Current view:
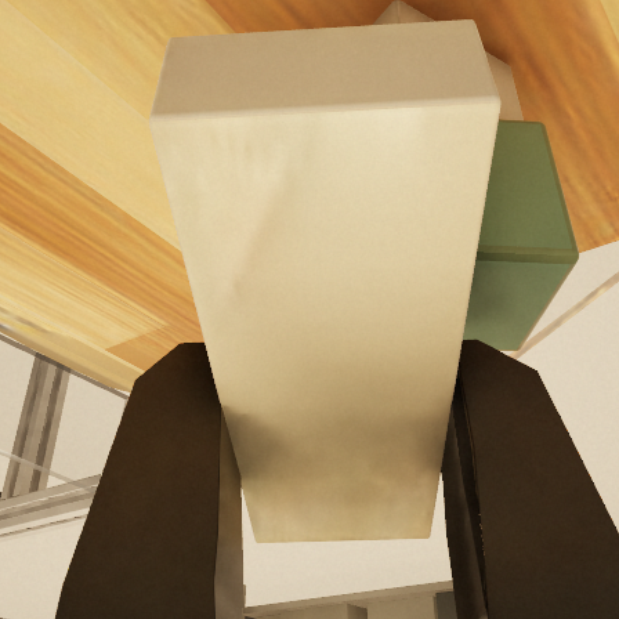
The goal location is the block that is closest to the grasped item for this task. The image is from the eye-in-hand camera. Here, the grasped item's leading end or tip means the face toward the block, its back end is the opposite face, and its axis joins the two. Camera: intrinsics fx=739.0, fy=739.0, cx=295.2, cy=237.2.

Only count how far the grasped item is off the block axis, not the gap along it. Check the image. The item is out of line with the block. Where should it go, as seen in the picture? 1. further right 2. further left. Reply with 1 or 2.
1
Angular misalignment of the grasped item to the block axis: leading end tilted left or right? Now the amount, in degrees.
left, 1.8°
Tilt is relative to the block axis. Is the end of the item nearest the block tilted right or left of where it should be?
left
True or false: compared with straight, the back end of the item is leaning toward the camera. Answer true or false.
true
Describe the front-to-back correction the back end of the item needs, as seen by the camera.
Leaning away from the camera
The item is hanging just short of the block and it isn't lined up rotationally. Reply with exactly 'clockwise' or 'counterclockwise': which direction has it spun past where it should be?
counterclockwise
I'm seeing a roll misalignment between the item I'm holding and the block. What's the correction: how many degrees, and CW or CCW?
6.9° CW
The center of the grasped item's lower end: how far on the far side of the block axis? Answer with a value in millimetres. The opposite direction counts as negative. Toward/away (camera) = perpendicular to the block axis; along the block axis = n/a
-15.9
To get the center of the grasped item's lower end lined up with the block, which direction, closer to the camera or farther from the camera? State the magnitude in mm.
farther, 15.9 mm
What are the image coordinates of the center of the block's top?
(461, 308)
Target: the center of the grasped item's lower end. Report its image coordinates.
(332, 314)
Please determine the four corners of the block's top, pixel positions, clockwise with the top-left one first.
(384, 249), (586, 257), (523, 355), (358, 349)
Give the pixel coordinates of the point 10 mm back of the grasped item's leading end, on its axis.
(335, 375)
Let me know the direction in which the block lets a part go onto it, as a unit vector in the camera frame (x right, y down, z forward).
[0.01, -0.80, 0.60]
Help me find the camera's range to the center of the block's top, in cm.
12.2 cm
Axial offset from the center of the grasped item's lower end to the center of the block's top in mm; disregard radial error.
8.9 mm
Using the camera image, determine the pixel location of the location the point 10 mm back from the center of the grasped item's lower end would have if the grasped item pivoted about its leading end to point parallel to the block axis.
(334, 380)
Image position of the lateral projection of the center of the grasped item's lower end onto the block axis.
(468, 358)
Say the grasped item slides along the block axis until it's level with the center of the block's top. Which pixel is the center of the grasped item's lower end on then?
(331, 262)
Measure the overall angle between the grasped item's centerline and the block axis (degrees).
7.6°
